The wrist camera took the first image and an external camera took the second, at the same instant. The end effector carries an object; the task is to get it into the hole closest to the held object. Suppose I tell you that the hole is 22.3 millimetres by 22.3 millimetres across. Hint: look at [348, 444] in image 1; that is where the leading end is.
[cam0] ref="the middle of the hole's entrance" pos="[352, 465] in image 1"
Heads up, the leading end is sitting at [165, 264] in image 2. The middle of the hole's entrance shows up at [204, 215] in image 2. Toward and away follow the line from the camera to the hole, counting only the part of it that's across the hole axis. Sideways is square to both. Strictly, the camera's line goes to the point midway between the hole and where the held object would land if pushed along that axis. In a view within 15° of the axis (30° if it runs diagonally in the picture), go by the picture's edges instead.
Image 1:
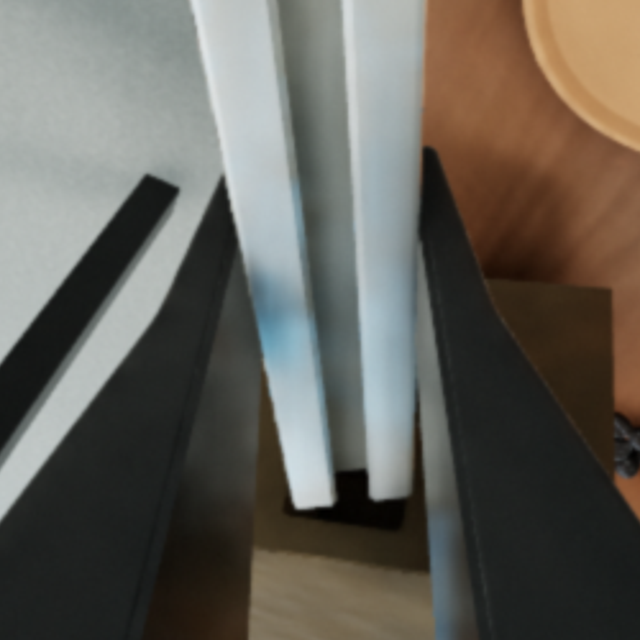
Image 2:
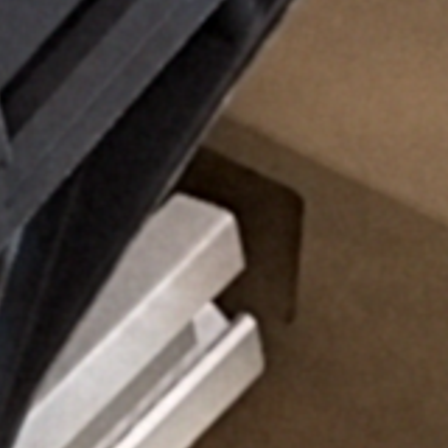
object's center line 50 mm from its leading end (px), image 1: [334, 287]
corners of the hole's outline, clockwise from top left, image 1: [309, 407], [419, 419], [401, 532], [280, 514]
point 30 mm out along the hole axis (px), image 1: [331, 372]
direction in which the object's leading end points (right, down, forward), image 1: [0.03, 0.70, 0.71]
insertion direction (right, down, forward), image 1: [0.11, 0.76, 0.64]
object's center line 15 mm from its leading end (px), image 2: [75, 353]
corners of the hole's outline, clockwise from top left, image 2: [112, 100], [305, 195], [294, 328], [106, 235]
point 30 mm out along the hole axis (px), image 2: [49, 420]
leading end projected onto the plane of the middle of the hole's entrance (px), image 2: [203, 214]
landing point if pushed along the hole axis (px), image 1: [352, 466]
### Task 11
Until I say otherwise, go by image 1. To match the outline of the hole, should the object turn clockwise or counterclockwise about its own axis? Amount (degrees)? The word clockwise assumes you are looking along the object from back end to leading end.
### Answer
clockwise, 16.7°
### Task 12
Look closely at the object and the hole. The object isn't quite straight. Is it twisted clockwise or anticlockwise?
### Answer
anticlockwise
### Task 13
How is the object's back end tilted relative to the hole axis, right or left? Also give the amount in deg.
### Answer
right, 3.5°
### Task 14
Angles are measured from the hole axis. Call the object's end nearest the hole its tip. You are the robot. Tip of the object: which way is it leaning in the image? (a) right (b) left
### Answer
b
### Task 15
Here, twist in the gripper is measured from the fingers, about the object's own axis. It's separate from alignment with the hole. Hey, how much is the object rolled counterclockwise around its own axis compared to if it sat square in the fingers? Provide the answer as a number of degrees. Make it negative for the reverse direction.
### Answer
6.0
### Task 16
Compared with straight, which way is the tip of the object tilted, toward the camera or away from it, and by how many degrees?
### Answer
Away from the camera, 6.2°
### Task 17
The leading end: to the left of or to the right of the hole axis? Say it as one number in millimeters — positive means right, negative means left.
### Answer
0.0
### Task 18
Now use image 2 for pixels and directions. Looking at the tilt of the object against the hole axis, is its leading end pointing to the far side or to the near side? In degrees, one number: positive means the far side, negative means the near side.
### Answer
2.2
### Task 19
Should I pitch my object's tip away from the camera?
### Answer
No.
